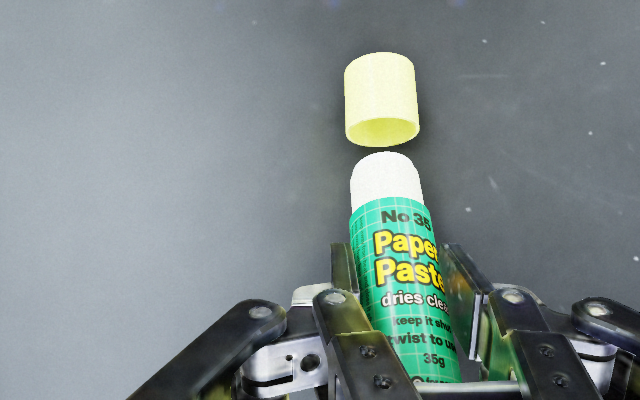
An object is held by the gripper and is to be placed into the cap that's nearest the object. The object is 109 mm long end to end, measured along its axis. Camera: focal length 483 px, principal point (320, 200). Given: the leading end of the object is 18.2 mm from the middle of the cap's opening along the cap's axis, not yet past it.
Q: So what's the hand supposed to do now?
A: Tilt the object's rear end 3° left and 21° away from the camera, pivoting on its leading end. Move the object 1 mm right and 2 mm away from the camera. Then push it straight in.

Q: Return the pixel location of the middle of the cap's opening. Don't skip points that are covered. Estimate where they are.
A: (382, 132)

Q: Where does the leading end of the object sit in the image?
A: (383, 172)

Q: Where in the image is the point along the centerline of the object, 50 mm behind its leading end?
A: (397, 282)

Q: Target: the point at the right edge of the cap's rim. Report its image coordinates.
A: (416, 130)

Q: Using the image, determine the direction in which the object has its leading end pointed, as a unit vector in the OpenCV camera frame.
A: [-0.01, -0.78, 0.62]

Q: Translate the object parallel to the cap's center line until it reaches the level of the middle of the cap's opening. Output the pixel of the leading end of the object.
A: (380, 130)
